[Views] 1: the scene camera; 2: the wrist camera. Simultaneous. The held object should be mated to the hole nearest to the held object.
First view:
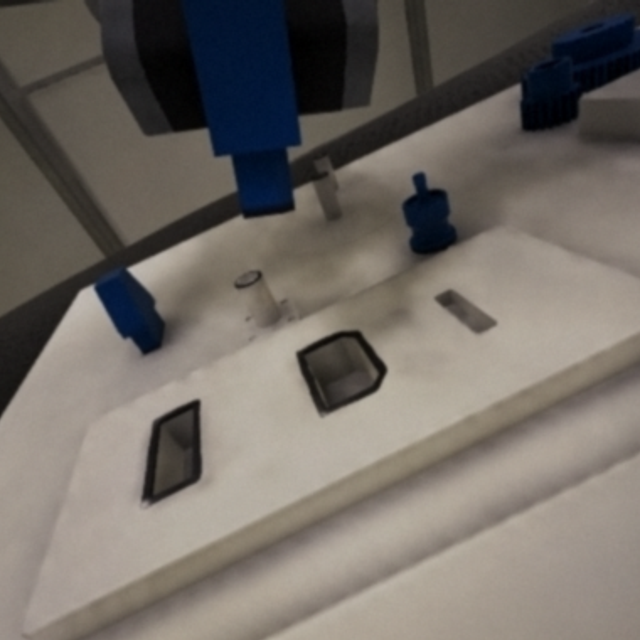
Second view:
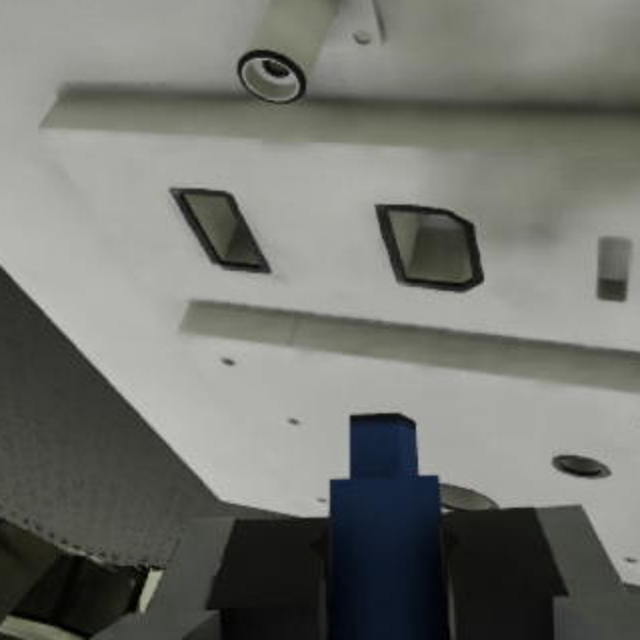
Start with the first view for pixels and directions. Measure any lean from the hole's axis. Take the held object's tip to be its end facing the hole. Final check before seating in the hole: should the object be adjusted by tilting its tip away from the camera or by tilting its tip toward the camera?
It should be adjusted by tilting its tip 7° away from the camera.
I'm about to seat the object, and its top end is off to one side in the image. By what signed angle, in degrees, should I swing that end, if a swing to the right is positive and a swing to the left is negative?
-15°
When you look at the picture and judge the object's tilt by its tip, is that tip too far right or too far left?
The tip is too far left.
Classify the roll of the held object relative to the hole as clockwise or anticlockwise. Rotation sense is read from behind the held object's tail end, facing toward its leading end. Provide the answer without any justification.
clockwise
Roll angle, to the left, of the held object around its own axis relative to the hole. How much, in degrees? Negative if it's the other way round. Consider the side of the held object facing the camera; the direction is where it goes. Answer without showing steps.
+8
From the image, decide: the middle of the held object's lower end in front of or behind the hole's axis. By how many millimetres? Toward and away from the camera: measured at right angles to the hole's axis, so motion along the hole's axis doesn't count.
4.5 mm behind
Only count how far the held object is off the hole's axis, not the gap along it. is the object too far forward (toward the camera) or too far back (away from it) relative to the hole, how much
too far back, 4.5 mm
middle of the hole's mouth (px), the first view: [339, 365]
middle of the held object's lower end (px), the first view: [270, 208]
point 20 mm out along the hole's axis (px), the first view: [302, 282]
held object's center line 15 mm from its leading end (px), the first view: [253, 106]
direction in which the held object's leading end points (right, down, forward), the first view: [0.12, 0.90, 0.43]
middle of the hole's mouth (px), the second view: [431, 251]
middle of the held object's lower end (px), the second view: [384, 448]
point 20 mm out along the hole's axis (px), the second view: [406, 369]
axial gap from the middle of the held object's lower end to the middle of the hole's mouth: 32.8 mm
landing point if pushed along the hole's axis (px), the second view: [431, 235]
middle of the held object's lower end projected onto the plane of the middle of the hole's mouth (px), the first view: [335, 352]
